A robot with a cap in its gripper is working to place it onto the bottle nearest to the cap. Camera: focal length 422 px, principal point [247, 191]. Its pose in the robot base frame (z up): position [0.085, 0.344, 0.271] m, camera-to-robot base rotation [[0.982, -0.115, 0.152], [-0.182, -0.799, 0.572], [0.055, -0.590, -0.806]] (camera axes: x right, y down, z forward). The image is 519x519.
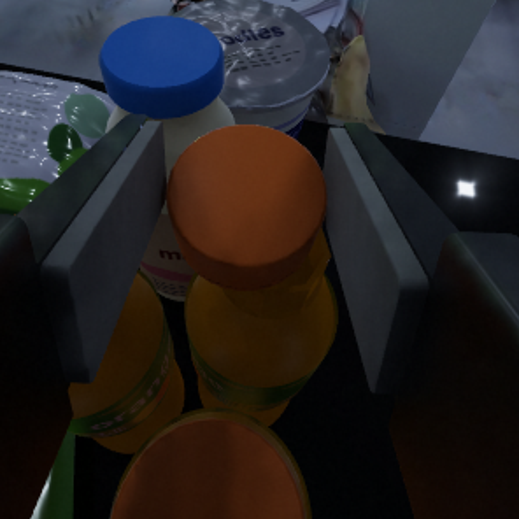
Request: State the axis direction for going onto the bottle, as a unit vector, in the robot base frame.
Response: [0.00, 0.00, -1.00]

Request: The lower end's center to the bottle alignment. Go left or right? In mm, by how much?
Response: Right, 7.8 mm

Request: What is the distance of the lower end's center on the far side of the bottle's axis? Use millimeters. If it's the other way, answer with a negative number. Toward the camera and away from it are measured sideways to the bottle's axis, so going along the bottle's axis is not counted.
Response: 1.4

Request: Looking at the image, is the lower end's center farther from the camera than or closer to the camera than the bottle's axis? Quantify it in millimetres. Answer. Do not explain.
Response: Farther, 1.4 mm

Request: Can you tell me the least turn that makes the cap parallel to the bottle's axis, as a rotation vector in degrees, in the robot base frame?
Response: [-9, 3, 0]

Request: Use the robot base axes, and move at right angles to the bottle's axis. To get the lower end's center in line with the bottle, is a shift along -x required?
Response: No

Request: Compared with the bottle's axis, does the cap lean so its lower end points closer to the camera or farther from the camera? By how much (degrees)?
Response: Farther, 9.9°

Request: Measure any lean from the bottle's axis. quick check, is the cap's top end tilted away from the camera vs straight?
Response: no

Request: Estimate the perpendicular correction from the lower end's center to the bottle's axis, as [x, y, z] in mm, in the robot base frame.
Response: [6.9, -3.9, 0.0]
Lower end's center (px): [245, 222]
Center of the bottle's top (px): [275, 243]
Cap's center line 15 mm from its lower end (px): [246, 194]
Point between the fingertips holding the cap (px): [244, 162]
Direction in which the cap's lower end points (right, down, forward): [-0.03, 0.44, 0.90]
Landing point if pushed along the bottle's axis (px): [243, 233]
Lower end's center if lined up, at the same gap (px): [277, 233]
